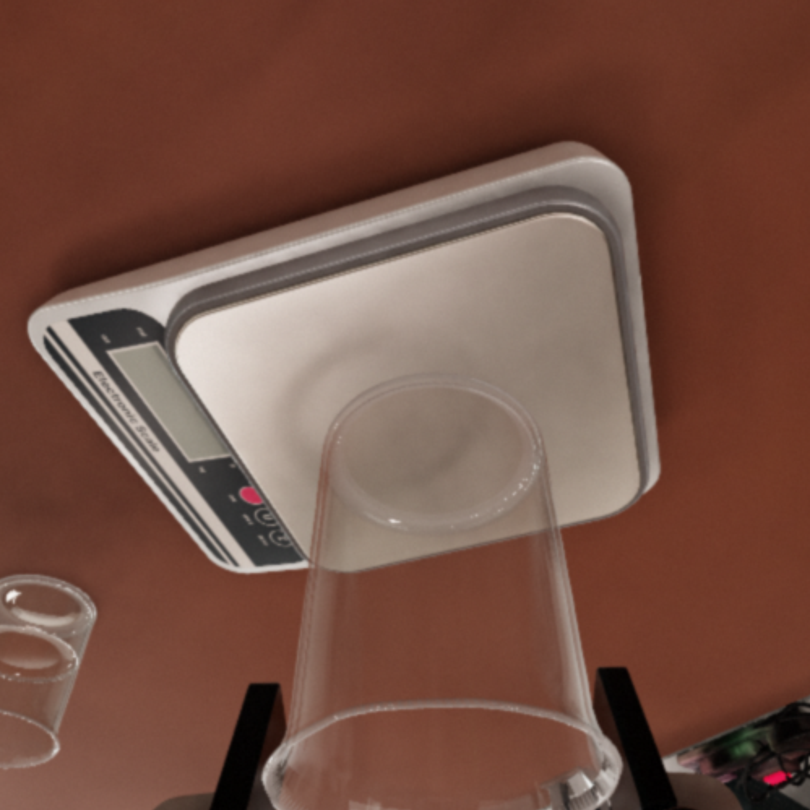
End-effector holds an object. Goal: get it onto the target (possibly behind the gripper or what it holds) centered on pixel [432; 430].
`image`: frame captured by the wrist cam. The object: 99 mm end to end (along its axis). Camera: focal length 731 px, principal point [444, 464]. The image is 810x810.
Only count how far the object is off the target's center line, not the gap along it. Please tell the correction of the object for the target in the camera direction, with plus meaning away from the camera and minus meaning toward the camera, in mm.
+16.4 mm
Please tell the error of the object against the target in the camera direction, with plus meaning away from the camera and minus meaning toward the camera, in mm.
-16.4 mm
